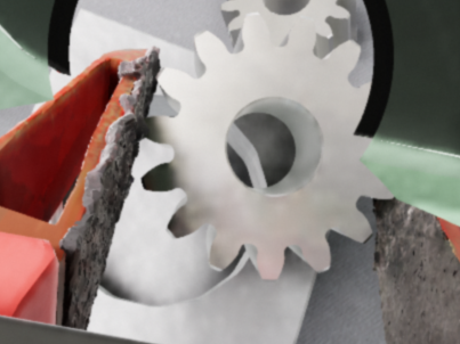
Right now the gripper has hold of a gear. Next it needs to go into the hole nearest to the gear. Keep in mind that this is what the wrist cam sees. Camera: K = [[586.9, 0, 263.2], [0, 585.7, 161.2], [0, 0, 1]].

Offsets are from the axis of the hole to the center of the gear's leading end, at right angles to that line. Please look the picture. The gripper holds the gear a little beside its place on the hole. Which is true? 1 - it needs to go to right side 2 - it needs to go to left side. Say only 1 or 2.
2
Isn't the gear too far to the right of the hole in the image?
Yes
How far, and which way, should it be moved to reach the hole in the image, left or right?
18 mm left
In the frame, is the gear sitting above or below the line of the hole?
Above
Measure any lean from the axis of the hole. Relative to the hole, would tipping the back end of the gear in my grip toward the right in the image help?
Yes
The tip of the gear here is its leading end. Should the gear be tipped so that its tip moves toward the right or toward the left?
Its tip should move toward the left.
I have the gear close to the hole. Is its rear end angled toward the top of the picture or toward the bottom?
Bottom
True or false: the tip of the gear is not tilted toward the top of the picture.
False
